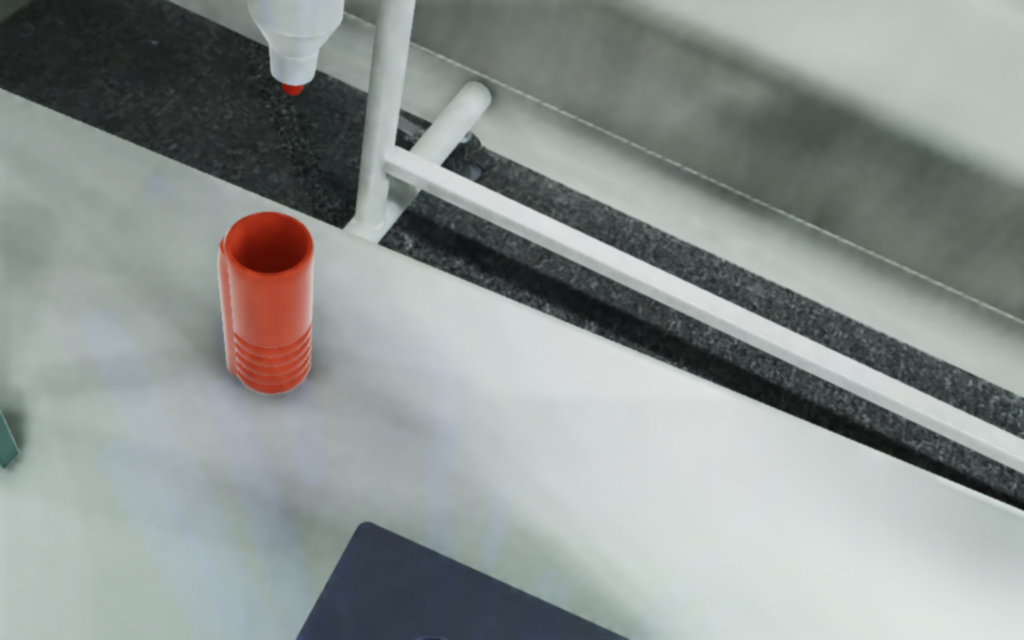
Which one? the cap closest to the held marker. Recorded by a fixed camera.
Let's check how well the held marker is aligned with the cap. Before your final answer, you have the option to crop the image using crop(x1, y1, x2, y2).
crop(100, 0, 470, 370)
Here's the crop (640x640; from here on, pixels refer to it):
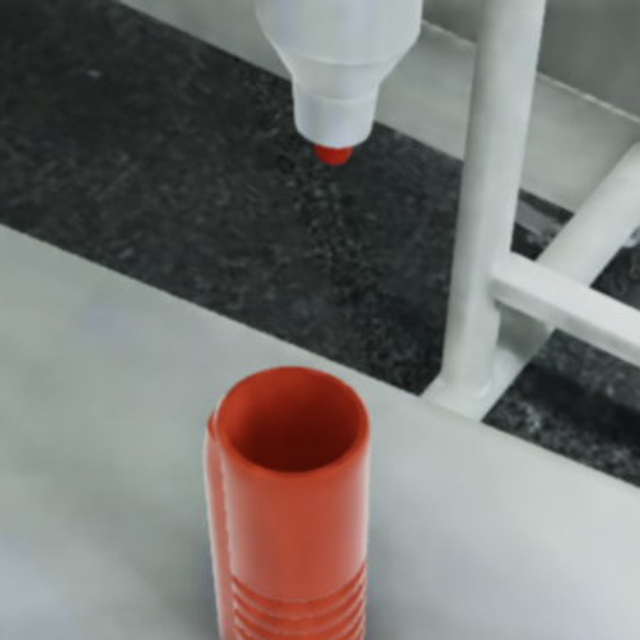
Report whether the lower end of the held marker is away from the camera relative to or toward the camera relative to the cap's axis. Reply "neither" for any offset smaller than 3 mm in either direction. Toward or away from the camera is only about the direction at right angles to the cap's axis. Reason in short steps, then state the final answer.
Lower end at [331, 160], cap at [292, 421]
Gap along the axis ≈ 34.0 mm
Pushed straight in, it lands at [327, 390]
Its miss has a component of 32.4 px away from the camera
Scale that way ≈ 6.86 px/mm
Offset = 32.4 / 6.86 = 4.7 mm
So: Away
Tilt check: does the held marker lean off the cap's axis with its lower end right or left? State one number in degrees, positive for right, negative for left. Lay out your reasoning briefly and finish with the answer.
Lower end at [331, 160]
10 mm back along its center line: [336, 73]
If it were straight, that would be at [333, 77]
The difference has a component of 2.6 px right
At about 11.11 px/mm, that's 2.6 / 11.11 = 0.2 mm
Its rear end leans asin(0.2 / 10) = 1° that way, so its lower end points left
So: -1
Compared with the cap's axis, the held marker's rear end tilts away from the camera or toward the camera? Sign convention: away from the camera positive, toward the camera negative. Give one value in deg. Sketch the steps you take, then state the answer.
Lower end at [331, 160]
10 mm back along its center line: [336, 73]
If it were straight, that would be at [333, 77]
The difference has a component of 5.1 px away from the camera
At about 7.1 px/mm, that's 5.1 / 7.1 = 0.7 mm
Its rear end leans asin(0.7 / 10) = 4° that way, so its lower end points toward the camera
So: 4
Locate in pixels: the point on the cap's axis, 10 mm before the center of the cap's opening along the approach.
[292, 361]
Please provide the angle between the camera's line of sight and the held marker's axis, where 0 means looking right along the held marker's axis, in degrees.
52
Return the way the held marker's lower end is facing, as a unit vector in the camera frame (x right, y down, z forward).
[-0.21, 0.64, 0.74]
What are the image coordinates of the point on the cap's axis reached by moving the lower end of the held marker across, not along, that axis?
[291, 192]
